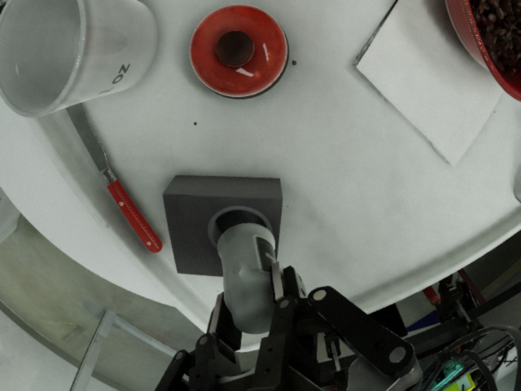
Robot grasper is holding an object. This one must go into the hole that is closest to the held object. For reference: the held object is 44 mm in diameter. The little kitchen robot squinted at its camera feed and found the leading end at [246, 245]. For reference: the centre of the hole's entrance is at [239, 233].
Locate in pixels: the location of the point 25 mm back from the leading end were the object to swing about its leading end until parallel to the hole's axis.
[244, 268]
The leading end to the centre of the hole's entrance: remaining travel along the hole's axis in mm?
11.4 mm
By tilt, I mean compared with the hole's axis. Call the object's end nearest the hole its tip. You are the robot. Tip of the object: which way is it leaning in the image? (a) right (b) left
b
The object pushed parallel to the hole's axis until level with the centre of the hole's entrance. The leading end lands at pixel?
[246, 236]
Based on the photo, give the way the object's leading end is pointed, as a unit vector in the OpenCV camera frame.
[-0.14, -0.50, 0.85]
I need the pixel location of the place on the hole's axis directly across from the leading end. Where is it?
[238, 242]
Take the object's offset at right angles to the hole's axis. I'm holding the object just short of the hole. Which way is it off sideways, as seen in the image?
Right.
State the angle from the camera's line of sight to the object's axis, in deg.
42°
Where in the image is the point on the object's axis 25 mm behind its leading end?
[249, 268]
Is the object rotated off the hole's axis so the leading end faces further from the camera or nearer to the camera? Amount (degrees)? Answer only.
nearer, 1°
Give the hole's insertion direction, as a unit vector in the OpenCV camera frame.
[0.01, -0.47, 0.88]
